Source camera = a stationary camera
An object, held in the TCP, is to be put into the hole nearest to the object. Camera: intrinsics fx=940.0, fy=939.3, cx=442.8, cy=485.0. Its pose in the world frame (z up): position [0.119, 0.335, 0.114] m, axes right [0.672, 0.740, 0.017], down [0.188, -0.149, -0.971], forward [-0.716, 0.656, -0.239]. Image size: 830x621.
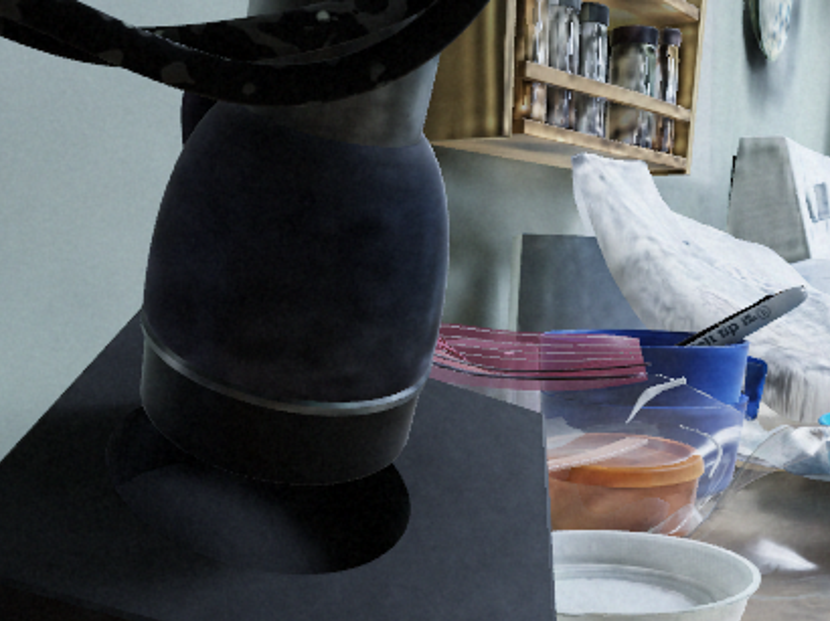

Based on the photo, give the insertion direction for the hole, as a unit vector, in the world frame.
[-0.43, 0.00, -0.90]
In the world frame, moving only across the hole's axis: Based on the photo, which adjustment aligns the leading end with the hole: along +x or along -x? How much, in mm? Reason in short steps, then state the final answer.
Move right ≈ 0.4 mm, along [0.55, 0.79, -0.26]
Move farther from the camera ≈ -3.1 mm, along [-0.72, 0.61, 0.34]
x: 0.4 × 0.55 + -3.1 × -0.72 = 2.5 mm
Final answer: 2.5 mm +x
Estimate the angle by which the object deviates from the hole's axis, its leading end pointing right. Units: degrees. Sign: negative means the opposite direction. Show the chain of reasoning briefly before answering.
Leading end at [278, 410]
50 mm back along its center line: [334, 86]
If it were straight, that would be at [357, 93]
The difference has a component of 24.7 px left
At about 7.75 px/mm, that's 24.7 / 7.75 = 3.2 mm
Its tail end leans asin(3.2 / 50) = 4° that way, so its leading end points right
Final answer: 4
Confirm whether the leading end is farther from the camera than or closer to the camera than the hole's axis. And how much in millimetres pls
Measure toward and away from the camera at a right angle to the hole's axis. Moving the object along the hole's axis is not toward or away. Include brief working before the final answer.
Leading end at [278, 410], hole at [265, 472]
Gap along the axis ≈ 10.3 mm
Pushed straight in, it lands at [265, 462]
Its miss has a component of 10.4 px farther from the camera
Scale that way ≈ 3.37 px/mm
Offset = 10.4 / 3.37 = 3.1 mm
Final answer: 3.1 mm farther
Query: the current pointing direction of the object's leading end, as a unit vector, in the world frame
[-0.39, 0.05, -0.92]
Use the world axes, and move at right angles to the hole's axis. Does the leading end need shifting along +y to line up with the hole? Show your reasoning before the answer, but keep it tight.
Move right ≈ 0.4 mm, along [0.55, 0.79, -0.26]
Move farther from the camera ≈ -3.1 mm, along [-0.72, 0.61, 0.34]
y: 0.4 × 0.79 + -3.1 × 0.61 = -1.6 mm
Final answer: No
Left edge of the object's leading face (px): [142, 382]
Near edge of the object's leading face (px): [259, 484]
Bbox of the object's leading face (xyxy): [140, 346, 407, 488]
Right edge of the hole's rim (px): [411, 508]
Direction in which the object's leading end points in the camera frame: [-0.24, 0.81, 0.54]
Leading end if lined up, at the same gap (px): [278, 420]
